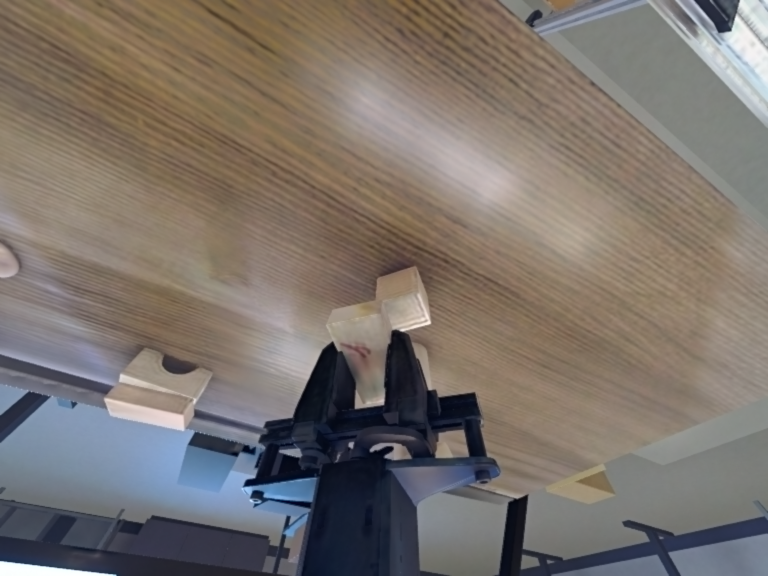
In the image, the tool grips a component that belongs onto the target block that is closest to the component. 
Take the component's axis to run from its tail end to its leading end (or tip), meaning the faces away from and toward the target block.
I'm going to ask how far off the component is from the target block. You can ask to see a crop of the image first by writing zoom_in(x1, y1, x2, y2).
zoom_in(280, 240, 460, 420)
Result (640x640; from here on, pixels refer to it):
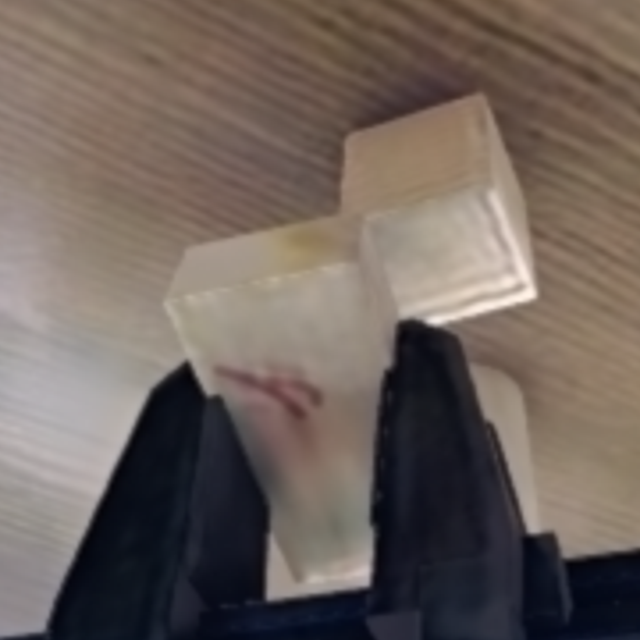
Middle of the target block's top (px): (440, 264)
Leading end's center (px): (332, 376)
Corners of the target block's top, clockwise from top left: (334, 228), (492, 182), (541, 299), (394, 337)
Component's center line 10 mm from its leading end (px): (325, 418)
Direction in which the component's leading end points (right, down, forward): [0.07, -0.47, 0.88]
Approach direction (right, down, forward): [0.04, -0.59, 0.80]
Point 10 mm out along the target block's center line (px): (441, 304)
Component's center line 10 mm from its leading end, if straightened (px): (327, 425)
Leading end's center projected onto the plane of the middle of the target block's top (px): (340, 285)

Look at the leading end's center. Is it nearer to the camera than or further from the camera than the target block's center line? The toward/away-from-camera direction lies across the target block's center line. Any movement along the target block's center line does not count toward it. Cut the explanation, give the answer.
Further

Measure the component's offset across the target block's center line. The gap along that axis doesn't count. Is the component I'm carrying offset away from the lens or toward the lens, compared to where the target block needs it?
It's offset away from the lens.

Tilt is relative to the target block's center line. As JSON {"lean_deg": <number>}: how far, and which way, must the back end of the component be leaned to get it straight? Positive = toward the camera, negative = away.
{"lean_deg": -8.2}

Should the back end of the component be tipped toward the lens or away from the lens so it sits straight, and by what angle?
Away from the lens, 8.2°

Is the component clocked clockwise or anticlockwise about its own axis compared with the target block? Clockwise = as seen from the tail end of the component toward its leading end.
Clockwise

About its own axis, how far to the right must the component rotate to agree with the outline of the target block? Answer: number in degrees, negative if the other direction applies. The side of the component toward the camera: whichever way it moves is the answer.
-5.0

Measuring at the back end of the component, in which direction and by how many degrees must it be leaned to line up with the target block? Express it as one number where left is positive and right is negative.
-2.2°
